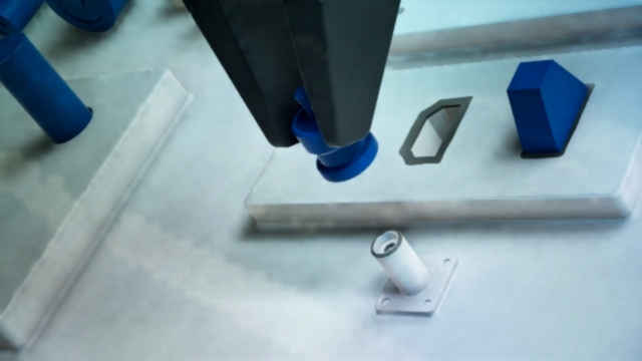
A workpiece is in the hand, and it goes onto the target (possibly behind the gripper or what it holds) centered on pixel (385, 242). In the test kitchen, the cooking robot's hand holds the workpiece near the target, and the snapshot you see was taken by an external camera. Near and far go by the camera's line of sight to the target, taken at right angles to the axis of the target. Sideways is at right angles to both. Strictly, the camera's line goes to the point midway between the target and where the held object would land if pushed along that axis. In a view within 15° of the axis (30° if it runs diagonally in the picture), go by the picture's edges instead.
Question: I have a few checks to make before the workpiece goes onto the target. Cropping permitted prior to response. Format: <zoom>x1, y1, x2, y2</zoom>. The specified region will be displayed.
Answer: <zoom>180, 20, 470, 310</zoom>
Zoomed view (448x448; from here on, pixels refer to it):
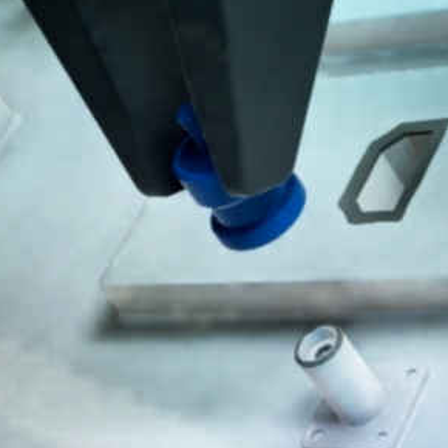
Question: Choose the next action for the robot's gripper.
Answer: Move the workpiece 4.8 mm to the left and 2.4 mm away from the viewer. Then guide it straight on.
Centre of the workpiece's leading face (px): [263, 216]
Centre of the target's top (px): [317, 343]
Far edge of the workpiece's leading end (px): [247, 194]
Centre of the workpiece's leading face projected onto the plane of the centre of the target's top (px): [348, 332]
